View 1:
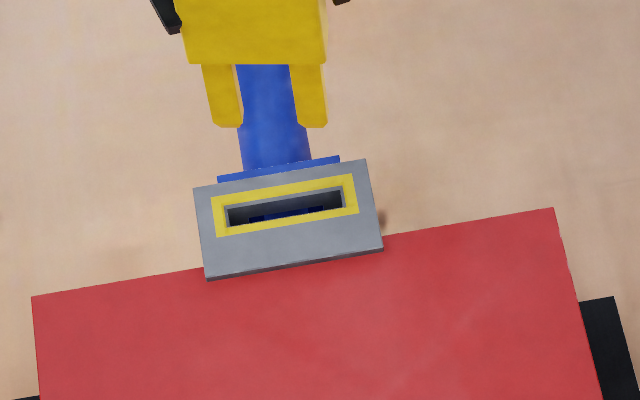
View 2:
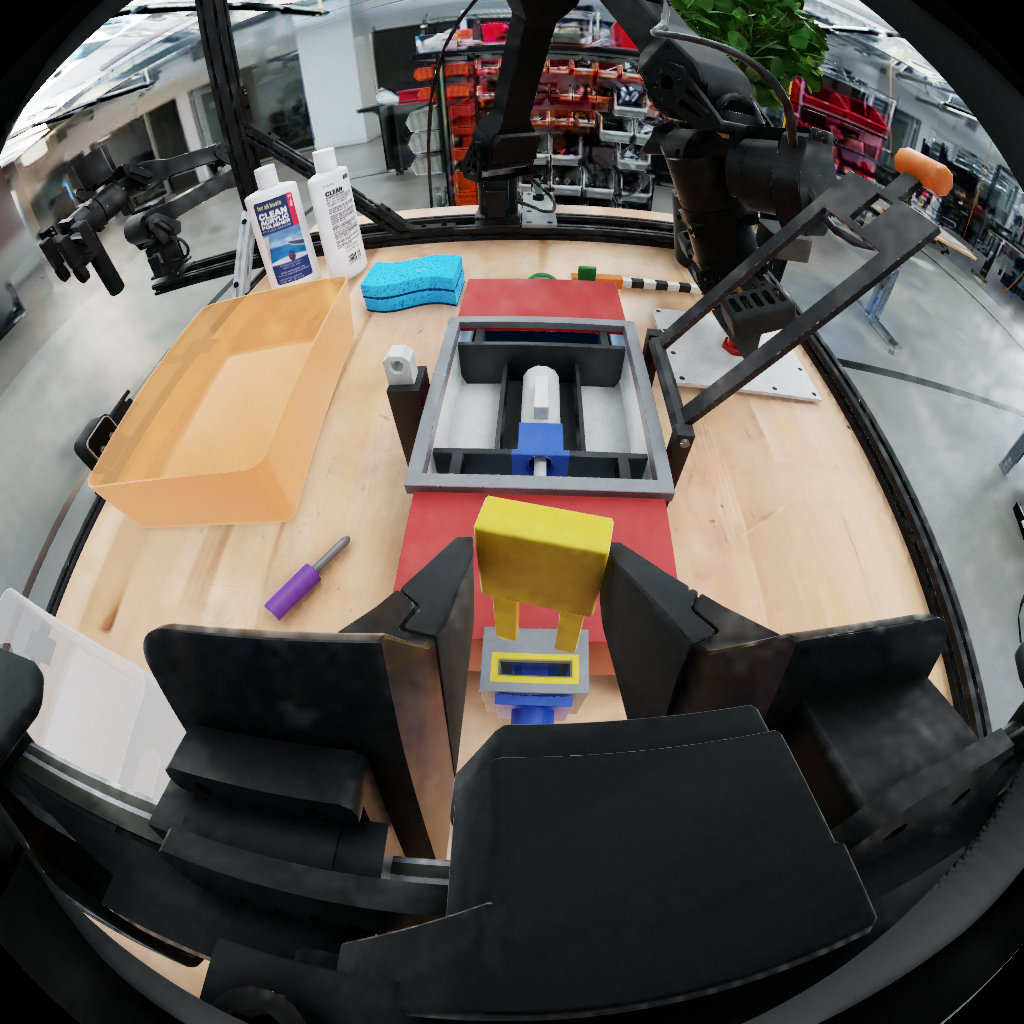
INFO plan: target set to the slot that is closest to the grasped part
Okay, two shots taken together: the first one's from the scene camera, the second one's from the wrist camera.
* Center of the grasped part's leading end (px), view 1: (272, 125)
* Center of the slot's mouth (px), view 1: (284, 205)
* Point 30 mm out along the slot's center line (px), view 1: (271, 126)
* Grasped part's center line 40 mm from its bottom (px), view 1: (255, 26)
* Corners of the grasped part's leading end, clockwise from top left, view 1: (218, 120), (326, 120), (326, 130), (218, 129)
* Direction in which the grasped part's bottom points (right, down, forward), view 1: [0.07, 0.49, 0.87]
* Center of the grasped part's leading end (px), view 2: (536, 644)
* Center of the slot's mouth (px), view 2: (535, 668)
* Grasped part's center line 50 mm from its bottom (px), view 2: (542, 552)
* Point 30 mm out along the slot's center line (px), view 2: (537, 643)
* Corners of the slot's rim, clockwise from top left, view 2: (498, 658), (572, 661), (571, 677), (497, 674)
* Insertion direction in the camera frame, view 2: [0.02, 0.58, 0.82]
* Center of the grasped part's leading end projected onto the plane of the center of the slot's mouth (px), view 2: (534, 668)
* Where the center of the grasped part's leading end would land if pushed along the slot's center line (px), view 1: (285, 204)

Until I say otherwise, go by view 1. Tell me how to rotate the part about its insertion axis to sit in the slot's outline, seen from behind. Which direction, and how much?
Counterclockwise, 12 degrees

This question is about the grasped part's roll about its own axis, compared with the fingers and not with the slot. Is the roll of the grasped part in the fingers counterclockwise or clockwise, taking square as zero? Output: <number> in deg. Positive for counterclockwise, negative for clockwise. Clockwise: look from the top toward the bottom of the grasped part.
-15

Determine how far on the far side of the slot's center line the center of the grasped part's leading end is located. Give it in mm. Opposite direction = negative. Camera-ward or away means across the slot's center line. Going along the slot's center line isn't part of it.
0

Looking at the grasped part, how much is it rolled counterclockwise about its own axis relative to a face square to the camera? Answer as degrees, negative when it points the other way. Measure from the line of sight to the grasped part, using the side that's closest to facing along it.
-12

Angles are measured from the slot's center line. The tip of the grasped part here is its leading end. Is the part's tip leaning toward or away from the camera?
It's leaning away from the camera.

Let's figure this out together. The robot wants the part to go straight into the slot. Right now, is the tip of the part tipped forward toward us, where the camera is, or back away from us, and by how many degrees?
Back away from us, 7 degrees.

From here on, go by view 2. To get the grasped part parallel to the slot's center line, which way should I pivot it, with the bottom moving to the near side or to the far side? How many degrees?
Far side, 7 deg
